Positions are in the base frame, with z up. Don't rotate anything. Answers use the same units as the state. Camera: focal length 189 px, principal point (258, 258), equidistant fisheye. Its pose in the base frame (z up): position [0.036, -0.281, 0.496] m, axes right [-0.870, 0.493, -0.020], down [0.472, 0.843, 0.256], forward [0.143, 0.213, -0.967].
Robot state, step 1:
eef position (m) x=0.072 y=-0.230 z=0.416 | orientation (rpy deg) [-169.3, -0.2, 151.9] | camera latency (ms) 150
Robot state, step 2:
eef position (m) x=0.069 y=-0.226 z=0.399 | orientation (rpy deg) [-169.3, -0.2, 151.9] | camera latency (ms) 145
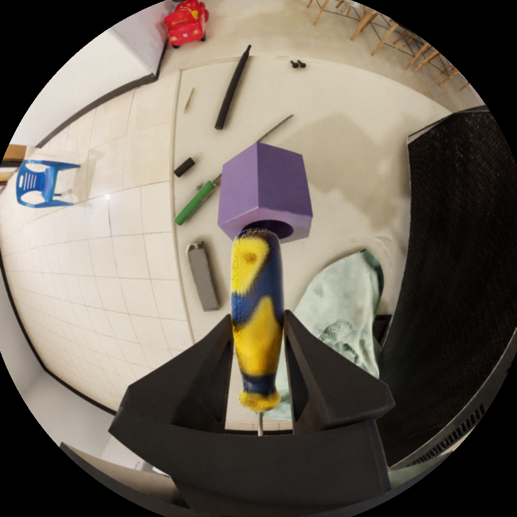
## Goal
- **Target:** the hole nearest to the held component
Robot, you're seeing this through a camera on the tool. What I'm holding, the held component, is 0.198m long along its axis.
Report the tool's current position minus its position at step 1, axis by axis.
x=-0.003 y=0.004 z=-0.017

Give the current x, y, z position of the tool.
x=0.069 y=-0.226 z=0.399
